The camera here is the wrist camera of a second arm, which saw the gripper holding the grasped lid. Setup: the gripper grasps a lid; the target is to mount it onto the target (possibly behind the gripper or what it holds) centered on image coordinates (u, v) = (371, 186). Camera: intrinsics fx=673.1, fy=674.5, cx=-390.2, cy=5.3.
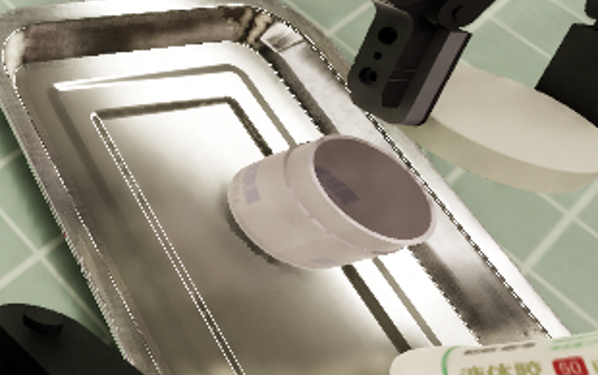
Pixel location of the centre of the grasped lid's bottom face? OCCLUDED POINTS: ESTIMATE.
x=475, y=133
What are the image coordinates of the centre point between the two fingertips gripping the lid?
x=476, y=113
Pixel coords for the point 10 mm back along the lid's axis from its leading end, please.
x=497, y=114
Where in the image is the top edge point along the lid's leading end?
x=389, y=84
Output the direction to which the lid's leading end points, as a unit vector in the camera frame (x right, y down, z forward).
[0.00, 0.79, 0.61]
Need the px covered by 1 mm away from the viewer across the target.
2.0
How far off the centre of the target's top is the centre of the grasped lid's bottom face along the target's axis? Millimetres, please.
38.8 mm
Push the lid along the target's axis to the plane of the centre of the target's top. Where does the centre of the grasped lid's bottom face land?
x=370, y=170
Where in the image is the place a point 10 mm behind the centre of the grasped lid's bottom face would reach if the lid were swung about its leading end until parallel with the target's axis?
x=507, y=122
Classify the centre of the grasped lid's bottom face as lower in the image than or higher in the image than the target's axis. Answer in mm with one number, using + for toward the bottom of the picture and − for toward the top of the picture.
-5.5
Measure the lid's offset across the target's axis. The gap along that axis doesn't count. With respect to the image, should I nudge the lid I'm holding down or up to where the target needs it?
down
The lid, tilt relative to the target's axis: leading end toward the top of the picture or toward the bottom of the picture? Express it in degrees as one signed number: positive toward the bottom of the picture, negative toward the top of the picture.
+18.8
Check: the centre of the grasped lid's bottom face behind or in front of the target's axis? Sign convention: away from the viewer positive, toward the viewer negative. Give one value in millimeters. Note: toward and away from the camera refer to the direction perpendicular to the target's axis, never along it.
+5.6
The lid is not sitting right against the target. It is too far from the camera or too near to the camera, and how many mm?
Too far from the camera, by 5.6 mm.
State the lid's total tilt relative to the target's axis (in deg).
19.1
